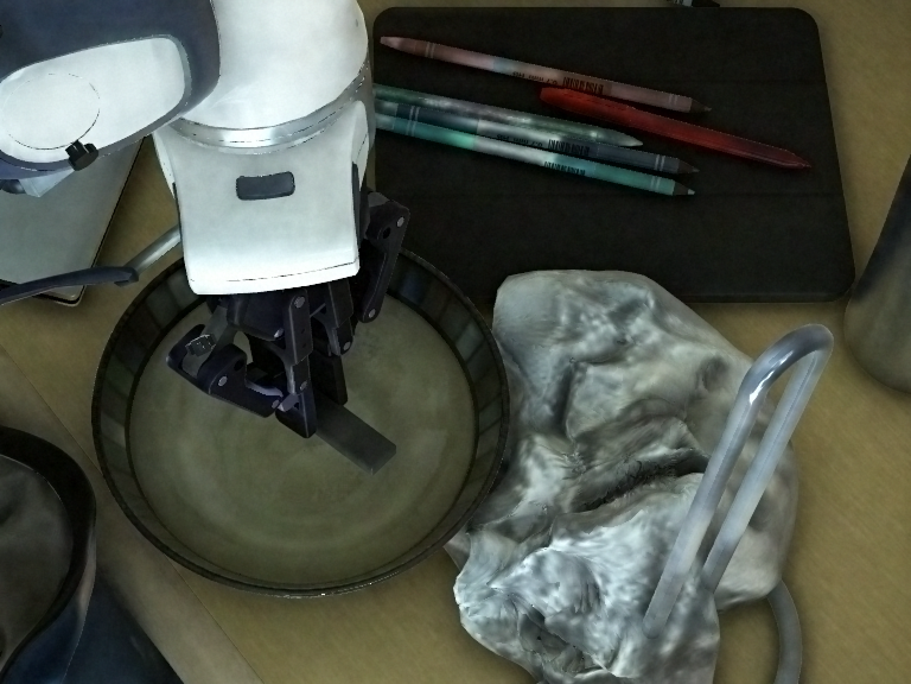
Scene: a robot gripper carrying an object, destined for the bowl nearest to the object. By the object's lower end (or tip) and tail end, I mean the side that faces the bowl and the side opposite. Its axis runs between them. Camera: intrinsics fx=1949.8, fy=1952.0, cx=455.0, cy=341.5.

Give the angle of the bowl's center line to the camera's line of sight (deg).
27°

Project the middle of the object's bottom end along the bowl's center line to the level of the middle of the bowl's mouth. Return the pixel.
(328, 431)

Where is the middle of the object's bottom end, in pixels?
(328, 423)

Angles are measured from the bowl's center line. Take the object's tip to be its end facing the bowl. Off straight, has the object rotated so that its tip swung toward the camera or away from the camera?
Toward the camera

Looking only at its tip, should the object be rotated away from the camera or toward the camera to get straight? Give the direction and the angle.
Away from the camera, 7°

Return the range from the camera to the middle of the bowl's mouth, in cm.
93.7 cm

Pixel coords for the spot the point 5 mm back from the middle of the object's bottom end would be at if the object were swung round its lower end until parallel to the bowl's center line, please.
(328, 418)

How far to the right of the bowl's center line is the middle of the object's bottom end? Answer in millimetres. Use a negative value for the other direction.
+12.0

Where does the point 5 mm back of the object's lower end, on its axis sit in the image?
(327, 417)

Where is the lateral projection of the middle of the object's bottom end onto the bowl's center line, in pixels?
(301, 392)

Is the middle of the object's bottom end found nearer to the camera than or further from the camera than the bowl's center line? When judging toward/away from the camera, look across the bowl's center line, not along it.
Nearer

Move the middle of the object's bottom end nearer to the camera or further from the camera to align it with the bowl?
Further

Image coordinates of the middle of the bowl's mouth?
(301, 400)
